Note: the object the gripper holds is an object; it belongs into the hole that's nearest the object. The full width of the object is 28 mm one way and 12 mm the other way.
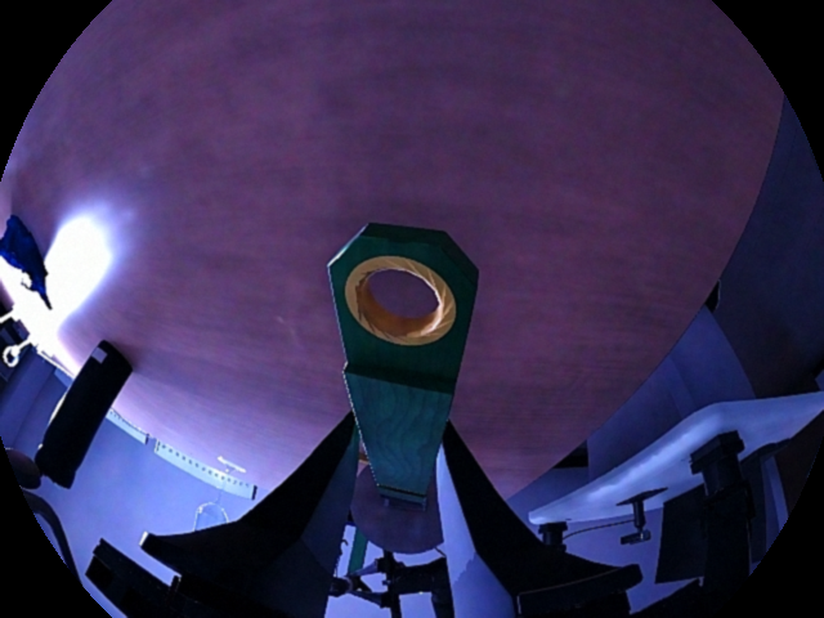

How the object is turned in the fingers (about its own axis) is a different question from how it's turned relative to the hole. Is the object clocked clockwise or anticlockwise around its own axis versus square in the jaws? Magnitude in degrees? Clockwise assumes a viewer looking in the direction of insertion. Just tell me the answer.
clockwise, 10°
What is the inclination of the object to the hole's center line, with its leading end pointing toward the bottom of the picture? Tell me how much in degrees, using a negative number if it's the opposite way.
0
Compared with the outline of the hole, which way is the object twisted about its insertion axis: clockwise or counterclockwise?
It's twisted clockwise.
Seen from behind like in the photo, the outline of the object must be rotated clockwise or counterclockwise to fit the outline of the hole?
counterclockwise
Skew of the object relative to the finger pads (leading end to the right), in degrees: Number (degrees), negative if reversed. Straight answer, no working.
0
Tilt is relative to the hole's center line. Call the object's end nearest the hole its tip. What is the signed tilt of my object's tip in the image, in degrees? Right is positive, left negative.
-6°
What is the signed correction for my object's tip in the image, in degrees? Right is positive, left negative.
6°
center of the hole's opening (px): (405, 499)
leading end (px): (403, 494)
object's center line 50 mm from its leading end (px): (403, 474)
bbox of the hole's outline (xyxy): [383, 489, 426, 510]
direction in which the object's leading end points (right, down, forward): [-0.02, 0.75, 0.66]
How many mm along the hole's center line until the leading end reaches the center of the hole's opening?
Unclear from nearly end-on: roughly 1 to 25 mm. A side view would settle it.
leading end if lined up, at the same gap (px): (403, 495)
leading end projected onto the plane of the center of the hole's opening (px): (405, 499)
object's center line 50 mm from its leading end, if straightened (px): (393, 474)
